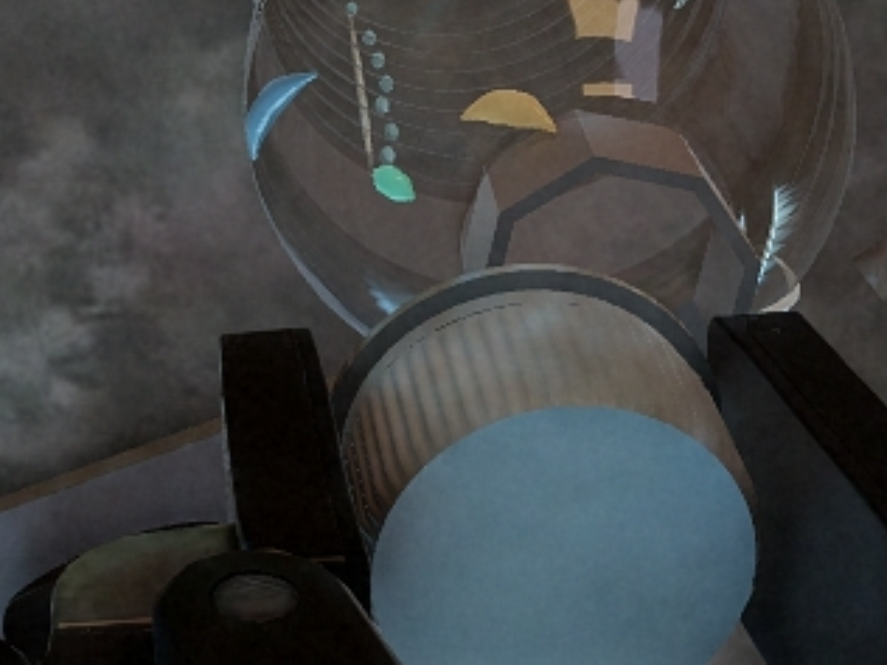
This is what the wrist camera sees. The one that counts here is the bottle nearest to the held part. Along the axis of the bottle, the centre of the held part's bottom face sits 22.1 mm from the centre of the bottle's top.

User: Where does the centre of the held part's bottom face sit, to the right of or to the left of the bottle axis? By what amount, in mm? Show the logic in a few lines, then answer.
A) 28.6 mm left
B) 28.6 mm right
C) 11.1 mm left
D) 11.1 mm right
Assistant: Leading end at [519, 439], bottle at [617, 289]
Gap along the axis ≈ 22.1 mm
Pushed straight on, it lands at [488, 314]
Its miss has a component of 131.0 px to the left
Scale that way ≈ 11.75 px/mm
Offset = 131.0 / 11.75 = 11.1 mm
=> C

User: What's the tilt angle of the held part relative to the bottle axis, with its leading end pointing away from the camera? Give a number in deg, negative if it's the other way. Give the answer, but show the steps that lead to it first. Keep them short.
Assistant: If it were straight, the held part would be seen about 29° from end-on
It's seen about 36° from end-on
Its rear end leans 36 - 29 = 7° further from the camera, so its leading end points nearer to the camera
=> -7

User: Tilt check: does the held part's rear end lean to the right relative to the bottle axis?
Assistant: yes

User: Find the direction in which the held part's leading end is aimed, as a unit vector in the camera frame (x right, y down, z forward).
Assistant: [-0.03, -0.33, 0.94]

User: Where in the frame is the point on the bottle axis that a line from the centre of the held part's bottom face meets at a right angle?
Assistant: [666, 412]
